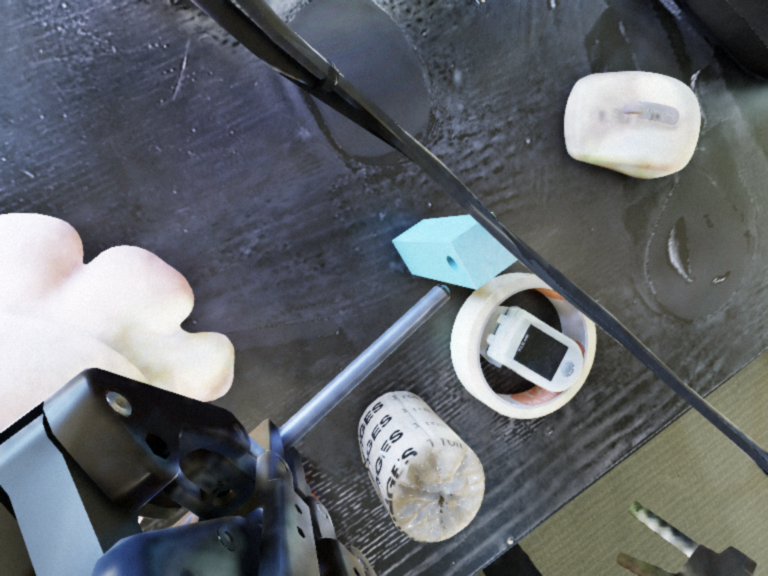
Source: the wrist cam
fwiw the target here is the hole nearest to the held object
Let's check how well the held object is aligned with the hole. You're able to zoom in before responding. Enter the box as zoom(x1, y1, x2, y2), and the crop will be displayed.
zoom(380, 220, 510, 350)
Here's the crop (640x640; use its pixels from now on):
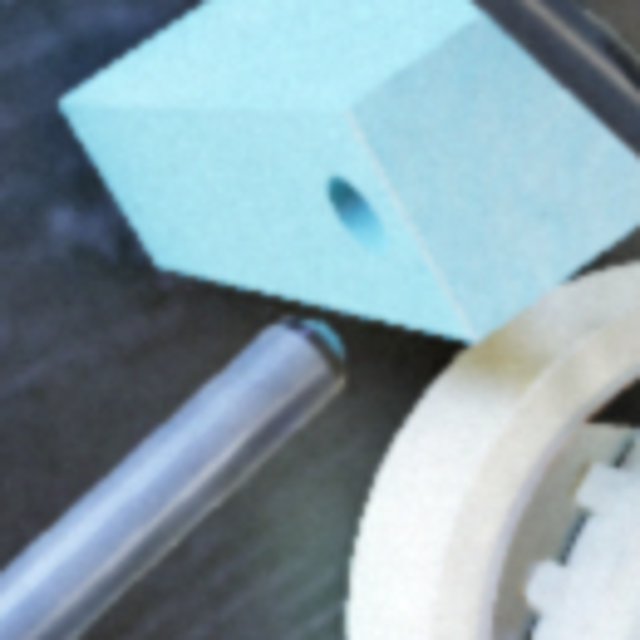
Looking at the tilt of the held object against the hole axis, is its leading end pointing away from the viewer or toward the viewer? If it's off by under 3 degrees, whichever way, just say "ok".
Away
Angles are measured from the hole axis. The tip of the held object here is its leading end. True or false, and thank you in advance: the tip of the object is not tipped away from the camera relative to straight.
False
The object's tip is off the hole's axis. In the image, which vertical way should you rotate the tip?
Down
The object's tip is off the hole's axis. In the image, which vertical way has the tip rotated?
Up
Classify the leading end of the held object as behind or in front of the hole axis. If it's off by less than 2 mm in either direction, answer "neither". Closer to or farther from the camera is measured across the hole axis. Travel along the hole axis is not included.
In front
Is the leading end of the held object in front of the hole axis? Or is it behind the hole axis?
In front
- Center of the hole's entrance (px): (357, 217)
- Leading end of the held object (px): (329, 334)
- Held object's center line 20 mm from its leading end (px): (176, 477)
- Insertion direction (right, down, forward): [0.81, -0.56, 0.17]
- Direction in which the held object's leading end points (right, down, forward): [0.72, -0.63, 0.29]
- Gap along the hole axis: 9.9 mm
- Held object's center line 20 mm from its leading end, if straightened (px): (155, 460)
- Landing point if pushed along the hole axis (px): (413, 274)
